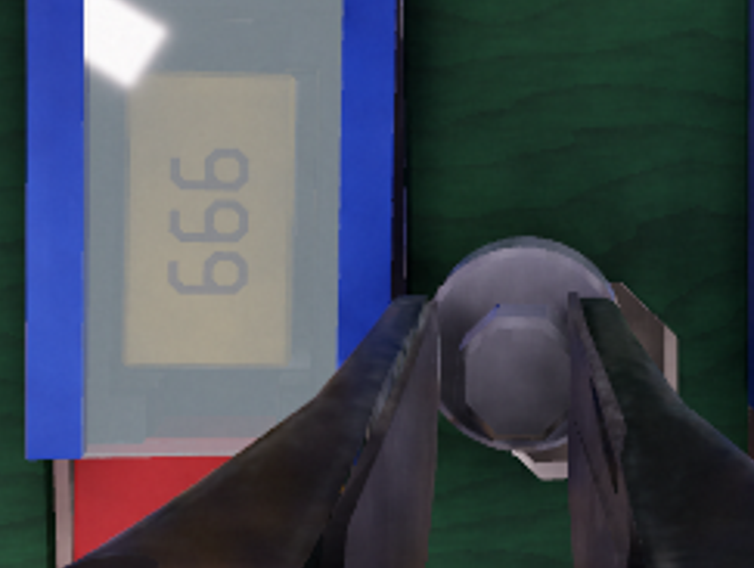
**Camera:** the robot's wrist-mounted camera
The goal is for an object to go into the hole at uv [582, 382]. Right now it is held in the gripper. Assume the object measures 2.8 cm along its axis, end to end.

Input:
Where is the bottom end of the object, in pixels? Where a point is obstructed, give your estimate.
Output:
(525, 331)
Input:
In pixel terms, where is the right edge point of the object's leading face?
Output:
(622, 331)
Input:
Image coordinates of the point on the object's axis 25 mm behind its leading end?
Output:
(520, 375)
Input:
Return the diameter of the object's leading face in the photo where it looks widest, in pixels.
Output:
193 px
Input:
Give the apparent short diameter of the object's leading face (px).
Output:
190 px
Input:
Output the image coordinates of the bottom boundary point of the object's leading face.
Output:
(525, 426)
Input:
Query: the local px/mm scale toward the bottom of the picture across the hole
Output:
6.7
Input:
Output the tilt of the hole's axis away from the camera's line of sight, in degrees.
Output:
16.8°
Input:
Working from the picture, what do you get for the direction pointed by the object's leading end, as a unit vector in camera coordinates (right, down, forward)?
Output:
[0.00, -0.05, 1.00]
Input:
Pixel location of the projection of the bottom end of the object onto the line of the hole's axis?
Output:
(597, 404)
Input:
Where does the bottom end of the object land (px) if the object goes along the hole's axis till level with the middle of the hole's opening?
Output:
(515, 314)
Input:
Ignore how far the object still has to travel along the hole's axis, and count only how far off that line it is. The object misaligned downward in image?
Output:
No
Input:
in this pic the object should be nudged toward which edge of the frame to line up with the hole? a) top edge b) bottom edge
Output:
b
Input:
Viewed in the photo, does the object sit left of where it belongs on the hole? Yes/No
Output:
Yes
